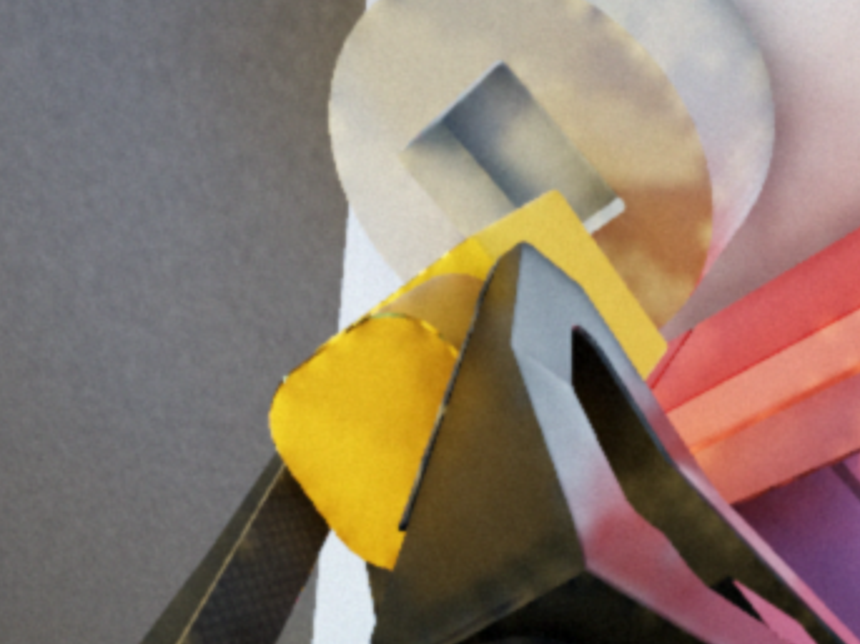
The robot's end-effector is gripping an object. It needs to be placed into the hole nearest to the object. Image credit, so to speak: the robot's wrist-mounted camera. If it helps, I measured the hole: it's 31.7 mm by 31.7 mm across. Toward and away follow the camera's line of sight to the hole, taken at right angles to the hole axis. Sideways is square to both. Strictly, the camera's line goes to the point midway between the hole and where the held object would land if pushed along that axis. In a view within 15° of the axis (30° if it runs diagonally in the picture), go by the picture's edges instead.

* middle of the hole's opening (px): [505, 180]
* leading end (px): [538, 318]
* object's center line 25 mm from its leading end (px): [485, 364]
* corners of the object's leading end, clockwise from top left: [413, 290], [556, 185], [671, 348], [520, 441]
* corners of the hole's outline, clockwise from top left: [394, 156], [500, 56], [627, 207], [510, 289]
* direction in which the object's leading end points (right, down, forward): [0.35, -0.26, 0.90]
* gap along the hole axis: 0.0173 m
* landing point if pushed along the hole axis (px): [583, 265]
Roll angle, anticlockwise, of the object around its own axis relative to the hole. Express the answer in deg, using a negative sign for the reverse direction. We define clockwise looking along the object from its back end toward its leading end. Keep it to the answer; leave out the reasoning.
-2
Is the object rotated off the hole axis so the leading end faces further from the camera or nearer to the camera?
further
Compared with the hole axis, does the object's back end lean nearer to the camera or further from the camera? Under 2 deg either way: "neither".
nearer
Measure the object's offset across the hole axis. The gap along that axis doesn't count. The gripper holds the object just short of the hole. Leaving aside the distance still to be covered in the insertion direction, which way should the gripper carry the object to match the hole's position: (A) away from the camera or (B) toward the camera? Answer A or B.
B
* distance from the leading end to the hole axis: 0.0196 m
